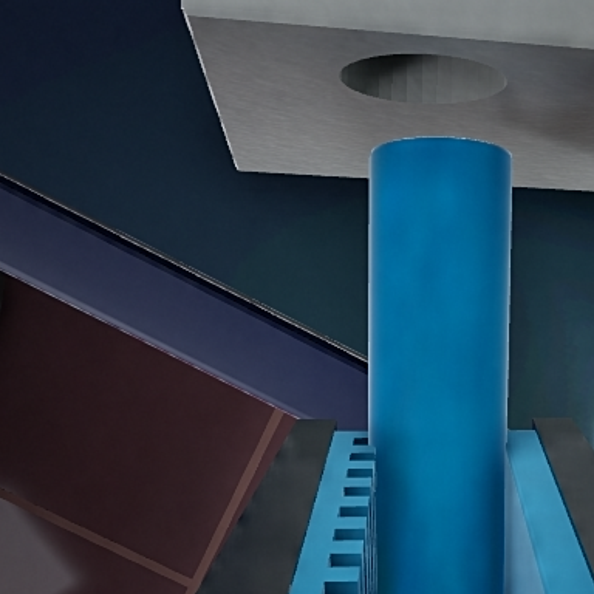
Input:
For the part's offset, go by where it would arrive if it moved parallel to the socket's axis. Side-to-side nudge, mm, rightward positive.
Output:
-1.6 mm
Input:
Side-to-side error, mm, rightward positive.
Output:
1.6 mm
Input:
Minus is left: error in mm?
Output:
1.6 mm
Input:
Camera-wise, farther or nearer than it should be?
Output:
Nearer
